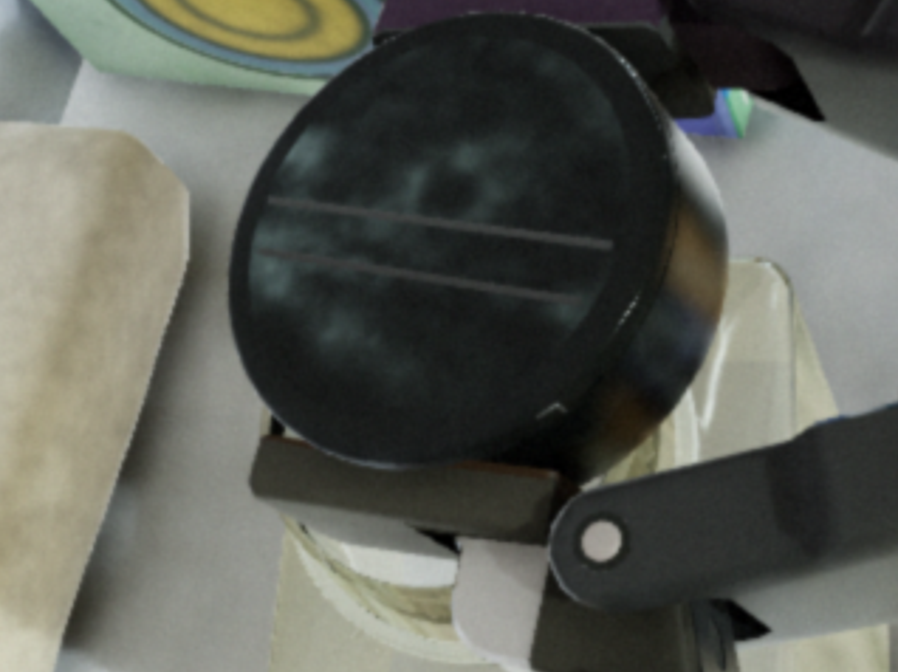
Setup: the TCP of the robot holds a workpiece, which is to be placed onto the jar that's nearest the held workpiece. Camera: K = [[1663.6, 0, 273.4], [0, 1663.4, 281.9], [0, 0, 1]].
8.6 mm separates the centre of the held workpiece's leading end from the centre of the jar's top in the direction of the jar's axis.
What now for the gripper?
Tilt the workpiece's tail end 9 degrees to the right, pivoting on its lower end. Shift the workpiece 11 mm to the left and 9 mm toward the bottom of the picture. Then push it straight on.
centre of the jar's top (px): (440, 403)
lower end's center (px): (504, 291)
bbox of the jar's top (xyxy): [258, 227, 638, 598]
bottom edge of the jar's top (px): (450, 598)
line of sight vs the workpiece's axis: 35 degrees
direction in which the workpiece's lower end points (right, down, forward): [0.54, 0.39, 0.75]
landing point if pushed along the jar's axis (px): (525, 321)
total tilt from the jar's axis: 9 degrees
